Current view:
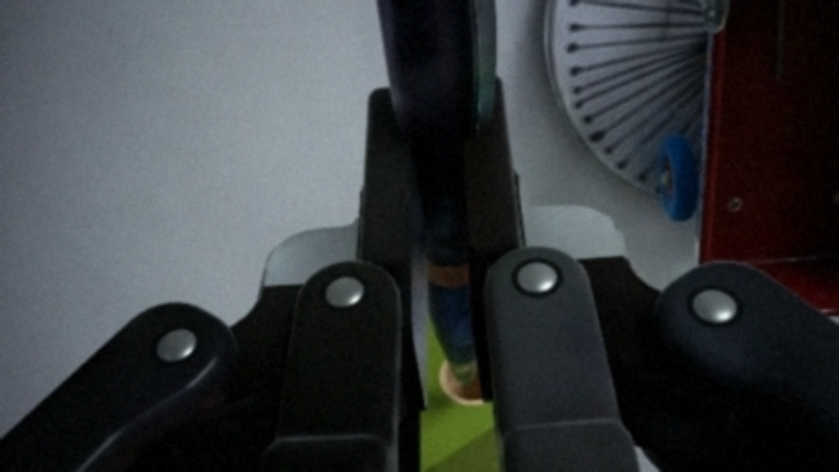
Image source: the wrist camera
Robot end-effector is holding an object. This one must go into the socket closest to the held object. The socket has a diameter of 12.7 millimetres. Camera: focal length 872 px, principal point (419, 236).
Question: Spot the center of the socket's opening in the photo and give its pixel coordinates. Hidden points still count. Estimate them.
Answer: (473, 374)
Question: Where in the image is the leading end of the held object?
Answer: (465, 383)
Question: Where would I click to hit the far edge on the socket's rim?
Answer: (470, 350)
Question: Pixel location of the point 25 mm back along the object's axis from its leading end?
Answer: (459, 322)
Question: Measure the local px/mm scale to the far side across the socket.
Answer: 3.9
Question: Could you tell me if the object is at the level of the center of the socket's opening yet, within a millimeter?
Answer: No
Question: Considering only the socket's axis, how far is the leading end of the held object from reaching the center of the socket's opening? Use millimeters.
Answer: 7.6 mm
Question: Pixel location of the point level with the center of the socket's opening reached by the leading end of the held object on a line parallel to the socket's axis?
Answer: (467, 399)
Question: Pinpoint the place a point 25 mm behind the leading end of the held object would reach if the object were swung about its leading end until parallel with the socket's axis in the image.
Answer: (458, 320)
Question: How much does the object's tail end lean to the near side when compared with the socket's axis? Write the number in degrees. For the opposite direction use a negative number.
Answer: 1
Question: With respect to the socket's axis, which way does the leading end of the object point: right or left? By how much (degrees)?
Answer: 0 degrees
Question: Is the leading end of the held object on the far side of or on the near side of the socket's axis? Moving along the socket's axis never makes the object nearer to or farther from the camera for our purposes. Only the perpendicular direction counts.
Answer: Near side
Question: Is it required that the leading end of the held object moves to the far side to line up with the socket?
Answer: Yes
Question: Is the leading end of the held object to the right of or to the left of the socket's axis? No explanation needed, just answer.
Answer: Left
